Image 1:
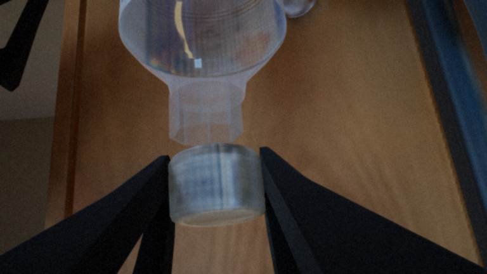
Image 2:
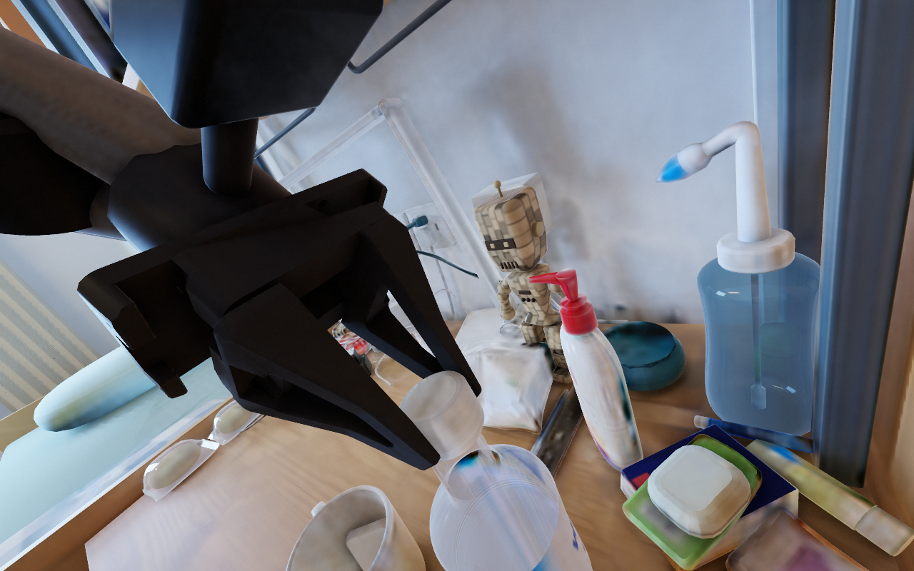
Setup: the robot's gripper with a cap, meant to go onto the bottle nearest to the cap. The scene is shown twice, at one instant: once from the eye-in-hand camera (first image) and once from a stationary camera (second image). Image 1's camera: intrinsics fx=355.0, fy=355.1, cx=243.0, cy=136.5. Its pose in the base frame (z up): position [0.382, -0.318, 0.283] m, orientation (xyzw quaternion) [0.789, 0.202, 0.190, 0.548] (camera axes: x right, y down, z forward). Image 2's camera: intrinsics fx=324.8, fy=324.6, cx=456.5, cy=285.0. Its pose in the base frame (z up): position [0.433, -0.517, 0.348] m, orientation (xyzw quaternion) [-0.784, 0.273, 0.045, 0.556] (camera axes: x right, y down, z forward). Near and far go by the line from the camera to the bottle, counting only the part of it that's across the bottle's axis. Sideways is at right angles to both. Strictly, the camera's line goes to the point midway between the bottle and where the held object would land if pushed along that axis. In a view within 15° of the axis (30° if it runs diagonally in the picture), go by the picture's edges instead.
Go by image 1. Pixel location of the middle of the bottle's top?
x=206, y=135
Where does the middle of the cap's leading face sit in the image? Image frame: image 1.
x=214, y=158
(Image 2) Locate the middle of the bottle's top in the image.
x=456, y=449
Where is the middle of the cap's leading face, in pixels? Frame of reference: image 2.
x=452, y=431
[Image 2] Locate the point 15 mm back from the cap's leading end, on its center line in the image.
x=435, y=403
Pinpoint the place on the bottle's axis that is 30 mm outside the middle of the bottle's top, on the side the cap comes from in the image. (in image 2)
x=425, y=395
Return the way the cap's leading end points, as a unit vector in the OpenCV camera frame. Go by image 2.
[0.42, 0.85, 0.32]
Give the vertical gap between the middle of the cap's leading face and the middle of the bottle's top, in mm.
8 mm
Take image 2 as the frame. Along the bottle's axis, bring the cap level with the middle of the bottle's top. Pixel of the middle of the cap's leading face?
x=459, y=444
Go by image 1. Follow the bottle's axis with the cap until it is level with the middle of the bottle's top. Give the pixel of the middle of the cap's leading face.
x=213, y=135
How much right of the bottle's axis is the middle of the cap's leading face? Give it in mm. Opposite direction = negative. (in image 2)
2
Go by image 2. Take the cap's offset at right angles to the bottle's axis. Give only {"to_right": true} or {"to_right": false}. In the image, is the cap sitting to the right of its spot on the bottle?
{"to_right": true}
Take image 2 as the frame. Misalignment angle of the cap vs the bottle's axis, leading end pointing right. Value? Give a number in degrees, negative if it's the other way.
1
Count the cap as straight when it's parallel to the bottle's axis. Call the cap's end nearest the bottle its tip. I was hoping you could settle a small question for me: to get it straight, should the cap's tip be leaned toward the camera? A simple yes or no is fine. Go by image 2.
No
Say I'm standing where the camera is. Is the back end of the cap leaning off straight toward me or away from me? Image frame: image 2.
Away
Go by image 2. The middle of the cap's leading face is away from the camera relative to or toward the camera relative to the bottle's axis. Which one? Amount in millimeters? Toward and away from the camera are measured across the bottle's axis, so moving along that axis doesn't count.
Away, 1 mm
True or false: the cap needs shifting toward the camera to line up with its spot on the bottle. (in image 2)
True
